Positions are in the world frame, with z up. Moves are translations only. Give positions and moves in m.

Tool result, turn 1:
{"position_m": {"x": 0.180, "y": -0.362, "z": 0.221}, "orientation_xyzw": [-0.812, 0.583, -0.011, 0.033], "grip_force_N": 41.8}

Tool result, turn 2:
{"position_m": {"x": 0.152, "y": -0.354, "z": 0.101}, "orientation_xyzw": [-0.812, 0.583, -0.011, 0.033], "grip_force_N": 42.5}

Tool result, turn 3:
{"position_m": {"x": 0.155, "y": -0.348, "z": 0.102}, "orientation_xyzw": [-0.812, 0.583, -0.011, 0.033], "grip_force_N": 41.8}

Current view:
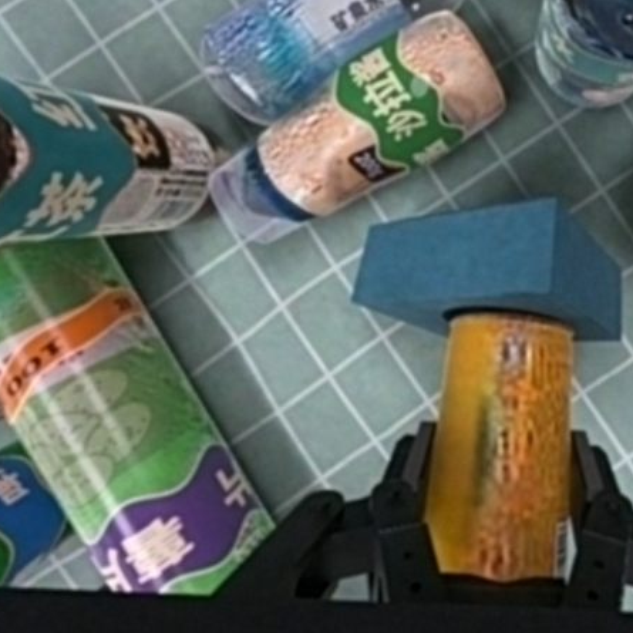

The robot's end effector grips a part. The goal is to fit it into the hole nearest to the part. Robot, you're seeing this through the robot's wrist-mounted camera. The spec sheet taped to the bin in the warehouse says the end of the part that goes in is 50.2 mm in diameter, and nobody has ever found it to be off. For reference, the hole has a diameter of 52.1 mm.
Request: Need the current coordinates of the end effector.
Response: {"x": 0.155, "y": -0.348, "z": 0.102}
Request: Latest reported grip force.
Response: 41.8 N
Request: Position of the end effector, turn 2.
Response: {"x": 0.152, "y": -0.354, "z": 0.101}
